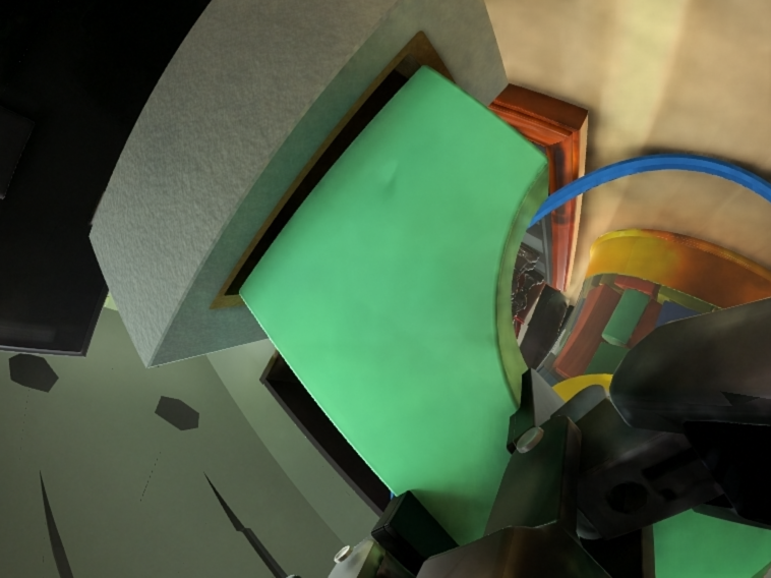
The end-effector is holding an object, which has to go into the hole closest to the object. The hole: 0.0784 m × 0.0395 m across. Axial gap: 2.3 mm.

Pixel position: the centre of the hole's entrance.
[343, 194]

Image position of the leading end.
[353, 195]

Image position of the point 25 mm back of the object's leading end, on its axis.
[414, 258]

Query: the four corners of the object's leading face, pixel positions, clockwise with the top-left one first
[422, 60], [459, 119], [311, 288], [235, 291]

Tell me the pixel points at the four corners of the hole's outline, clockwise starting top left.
[410, 50], [454, 112], [304, 288], [221, 296]

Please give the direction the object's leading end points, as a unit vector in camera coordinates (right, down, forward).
[-0.64, -0.72, 0.28]

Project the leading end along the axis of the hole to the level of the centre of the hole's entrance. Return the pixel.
[348, 190]

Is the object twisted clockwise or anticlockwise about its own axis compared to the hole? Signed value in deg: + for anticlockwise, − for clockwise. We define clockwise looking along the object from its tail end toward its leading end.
-1.4

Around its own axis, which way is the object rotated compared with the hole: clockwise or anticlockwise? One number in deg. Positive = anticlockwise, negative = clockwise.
-1.4

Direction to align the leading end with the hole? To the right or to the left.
left

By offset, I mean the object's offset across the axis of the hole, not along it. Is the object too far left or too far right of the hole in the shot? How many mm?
Right, 1.8 mm

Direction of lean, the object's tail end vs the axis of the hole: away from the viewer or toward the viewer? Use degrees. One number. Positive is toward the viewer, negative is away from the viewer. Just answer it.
1.6

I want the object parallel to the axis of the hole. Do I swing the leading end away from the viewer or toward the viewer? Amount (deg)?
toward, 1.6°

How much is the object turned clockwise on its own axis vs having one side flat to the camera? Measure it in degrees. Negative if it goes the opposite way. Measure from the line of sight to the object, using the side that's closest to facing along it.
-11.9

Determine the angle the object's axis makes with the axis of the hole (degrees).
1.6°
